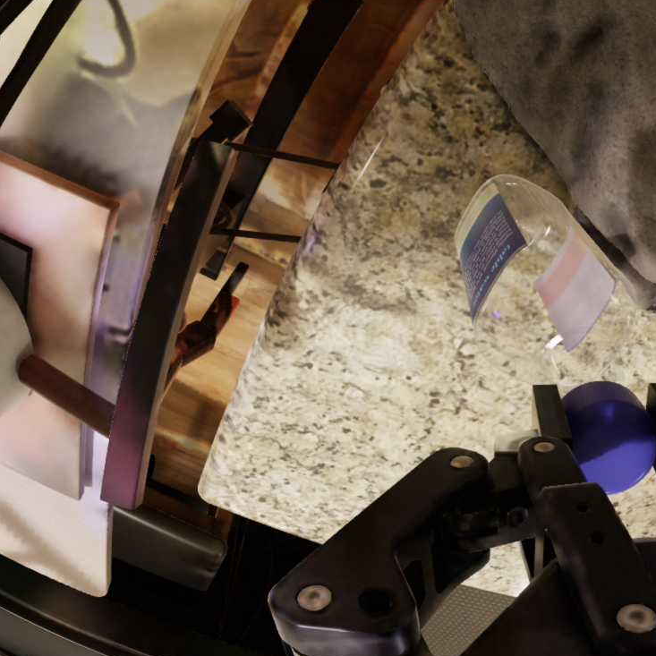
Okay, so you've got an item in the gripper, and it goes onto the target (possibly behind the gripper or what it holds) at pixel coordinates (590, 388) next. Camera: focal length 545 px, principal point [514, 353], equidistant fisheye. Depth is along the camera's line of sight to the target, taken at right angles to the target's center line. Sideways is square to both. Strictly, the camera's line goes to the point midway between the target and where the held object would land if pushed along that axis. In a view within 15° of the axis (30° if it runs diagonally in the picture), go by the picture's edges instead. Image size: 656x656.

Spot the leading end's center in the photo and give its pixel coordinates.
[598, 427]

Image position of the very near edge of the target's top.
[578, 361]

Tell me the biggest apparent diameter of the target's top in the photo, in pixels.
73

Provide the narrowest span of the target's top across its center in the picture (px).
56

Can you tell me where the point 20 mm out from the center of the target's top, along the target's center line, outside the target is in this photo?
[607, 424]

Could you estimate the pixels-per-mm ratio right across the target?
2.9

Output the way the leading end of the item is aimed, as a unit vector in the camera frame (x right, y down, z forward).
[-0.04, -0.27, 0.96]

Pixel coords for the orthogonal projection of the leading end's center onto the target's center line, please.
[607, 423]

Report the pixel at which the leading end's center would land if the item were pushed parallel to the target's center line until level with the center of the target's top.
[582, 391]

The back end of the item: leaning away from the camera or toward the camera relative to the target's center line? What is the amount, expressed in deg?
18 degrees toward

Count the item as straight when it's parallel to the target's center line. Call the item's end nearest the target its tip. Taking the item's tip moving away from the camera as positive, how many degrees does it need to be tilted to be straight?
-18°
